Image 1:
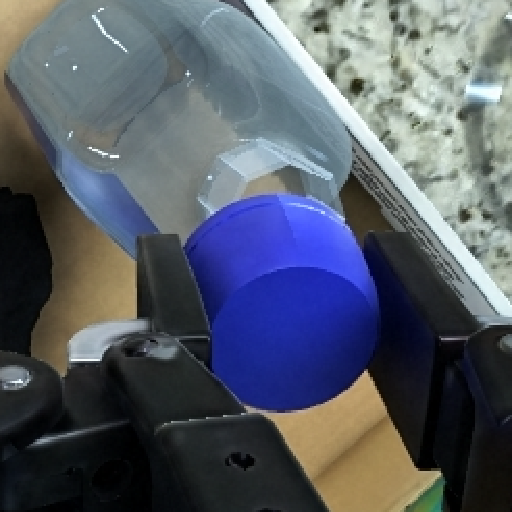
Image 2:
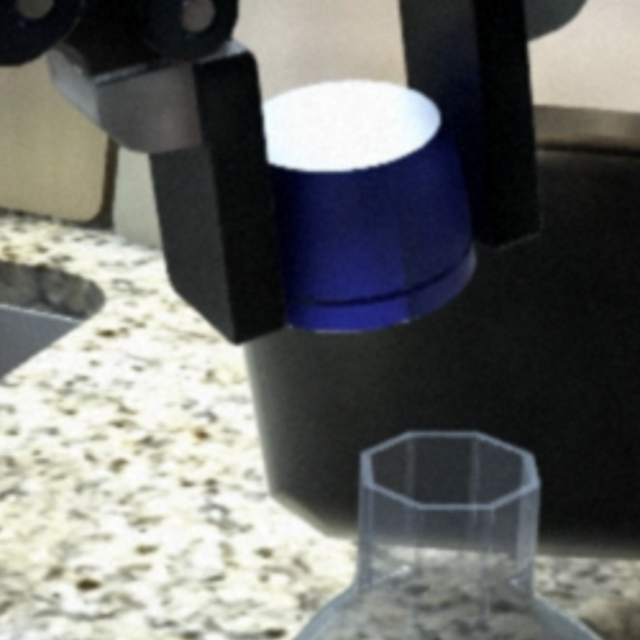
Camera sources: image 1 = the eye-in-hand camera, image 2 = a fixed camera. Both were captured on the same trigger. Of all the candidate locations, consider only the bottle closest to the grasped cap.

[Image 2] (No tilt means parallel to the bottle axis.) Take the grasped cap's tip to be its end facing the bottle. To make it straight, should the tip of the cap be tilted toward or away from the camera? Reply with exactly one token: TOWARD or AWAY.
TOWARD
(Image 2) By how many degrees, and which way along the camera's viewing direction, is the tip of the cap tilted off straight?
9° away from the camera
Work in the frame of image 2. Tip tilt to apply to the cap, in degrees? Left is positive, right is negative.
+6°
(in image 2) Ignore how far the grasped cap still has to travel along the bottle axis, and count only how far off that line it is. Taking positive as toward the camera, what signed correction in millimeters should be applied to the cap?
-7 mm
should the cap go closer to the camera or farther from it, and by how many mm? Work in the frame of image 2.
farther from the camera, 7 mm
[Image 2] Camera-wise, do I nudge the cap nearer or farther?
farther
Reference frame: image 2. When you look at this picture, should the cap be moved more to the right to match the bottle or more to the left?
right
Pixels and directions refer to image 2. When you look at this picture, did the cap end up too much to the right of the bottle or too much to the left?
left
